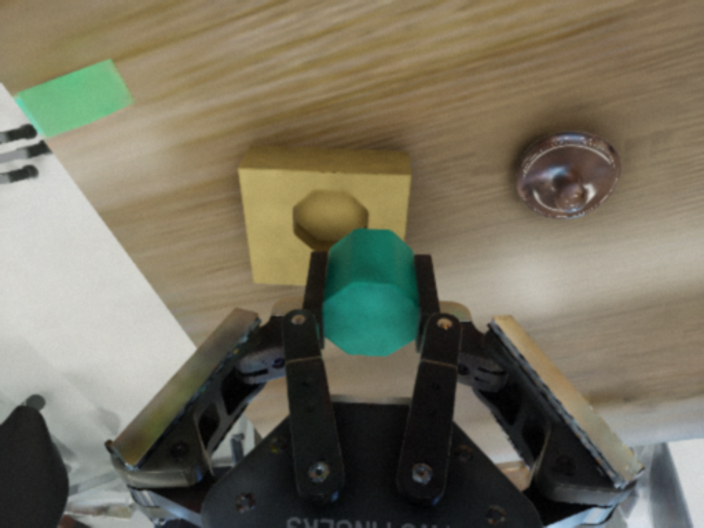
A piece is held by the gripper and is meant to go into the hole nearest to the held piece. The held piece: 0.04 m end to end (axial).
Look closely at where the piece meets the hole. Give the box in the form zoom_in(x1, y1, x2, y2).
zoom_in(190, 80, 480, 370)
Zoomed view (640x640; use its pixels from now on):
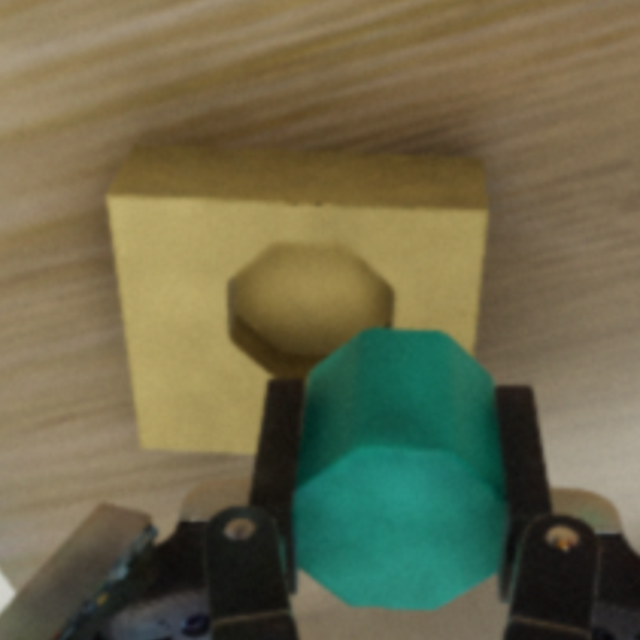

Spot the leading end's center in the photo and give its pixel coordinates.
(399, 406)

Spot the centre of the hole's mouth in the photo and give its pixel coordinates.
(310, 315)

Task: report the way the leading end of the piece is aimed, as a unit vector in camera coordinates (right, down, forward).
[0.04, -0.56, 0.83]

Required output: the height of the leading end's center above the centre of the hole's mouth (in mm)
34 mm

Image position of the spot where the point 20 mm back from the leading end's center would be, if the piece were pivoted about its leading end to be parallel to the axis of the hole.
(397, 468)

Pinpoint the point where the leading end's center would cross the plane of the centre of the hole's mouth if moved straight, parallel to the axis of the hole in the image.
(402, 319)

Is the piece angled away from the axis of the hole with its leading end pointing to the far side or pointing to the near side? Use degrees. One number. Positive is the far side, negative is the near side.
3

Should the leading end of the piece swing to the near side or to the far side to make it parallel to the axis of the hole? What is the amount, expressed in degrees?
Near side, 3°

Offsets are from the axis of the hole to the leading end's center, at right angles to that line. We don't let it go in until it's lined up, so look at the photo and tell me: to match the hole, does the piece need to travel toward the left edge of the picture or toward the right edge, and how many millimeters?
Toward the left edge, 21 mm

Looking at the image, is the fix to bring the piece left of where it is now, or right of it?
The fix is to bring it left.
